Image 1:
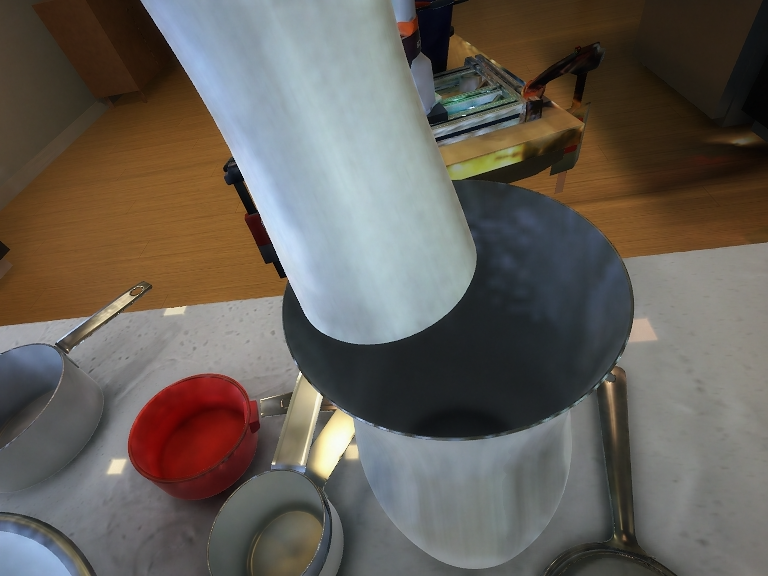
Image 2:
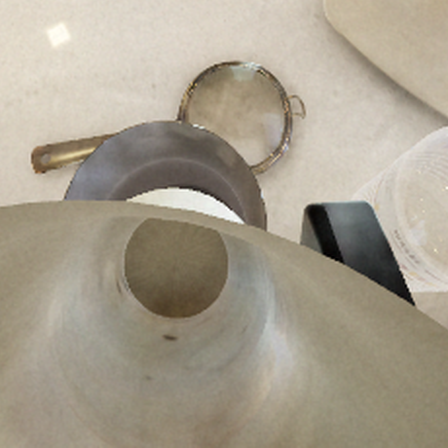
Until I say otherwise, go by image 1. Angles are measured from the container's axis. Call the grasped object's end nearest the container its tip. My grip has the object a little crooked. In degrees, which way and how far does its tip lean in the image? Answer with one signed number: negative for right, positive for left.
-6.7°

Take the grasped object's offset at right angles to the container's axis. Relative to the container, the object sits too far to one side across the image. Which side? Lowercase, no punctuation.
left

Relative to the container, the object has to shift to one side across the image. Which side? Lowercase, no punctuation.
right

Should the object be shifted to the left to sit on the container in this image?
No
